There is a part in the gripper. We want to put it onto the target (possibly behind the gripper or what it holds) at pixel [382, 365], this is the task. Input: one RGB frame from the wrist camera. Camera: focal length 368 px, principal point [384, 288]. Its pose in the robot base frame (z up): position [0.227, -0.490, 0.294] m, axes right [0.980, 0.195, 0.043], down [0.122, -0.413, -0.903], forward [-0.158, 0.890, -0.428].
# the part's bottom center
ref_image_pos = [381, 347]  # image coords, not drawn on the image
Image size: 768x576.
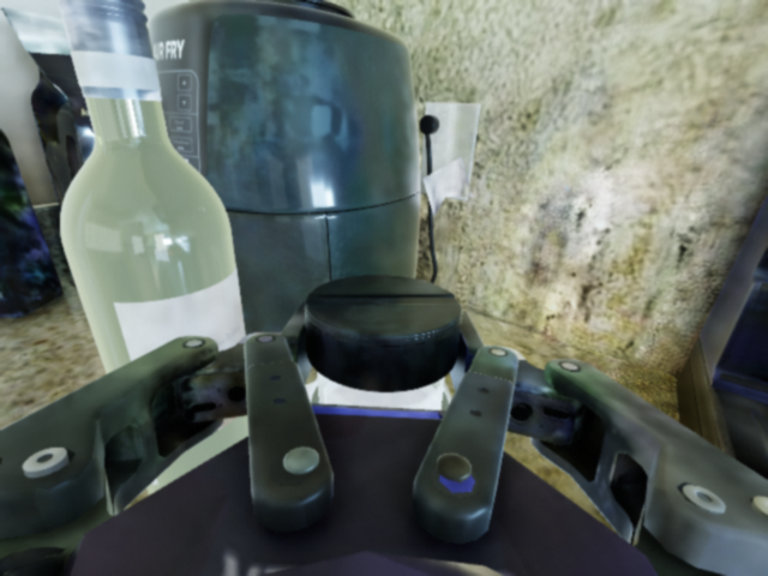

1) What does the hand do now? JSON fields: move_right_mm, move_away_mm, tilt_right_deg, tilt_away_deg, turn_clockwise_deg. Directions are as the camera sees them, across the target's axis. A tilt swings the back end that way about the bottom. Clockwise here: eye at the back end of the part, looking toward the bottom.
{"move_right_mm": 0.5, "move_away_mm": -0.1, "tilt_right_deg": 0, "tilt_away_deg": -5, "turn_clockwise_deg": 0}

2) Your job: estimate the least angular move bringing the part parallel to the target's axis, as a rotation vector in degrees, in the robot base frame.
[5, 1, 0]

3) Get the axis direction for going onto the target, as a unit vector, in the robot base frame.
[0.00, 0.00, -1.00]

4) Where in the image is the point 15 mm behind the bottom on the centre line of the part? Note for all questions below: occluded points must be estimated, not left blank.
[383, 310]

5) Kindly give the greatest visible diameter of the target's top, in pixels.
129 px

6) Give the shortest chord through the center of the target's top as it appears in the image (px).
80 px

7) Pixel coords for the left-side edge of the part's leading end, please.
[308, 343]

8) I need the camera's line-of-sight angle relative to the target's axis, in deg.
53°

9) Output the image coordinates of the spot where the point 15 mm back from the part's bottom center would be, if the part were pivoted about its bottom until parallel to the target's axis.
[383, 312]

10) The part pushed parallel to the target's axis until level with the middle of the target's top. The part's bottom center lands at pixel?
[381, 365]

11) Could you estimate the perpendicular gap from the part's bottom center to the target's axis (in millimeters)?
0.5 mm
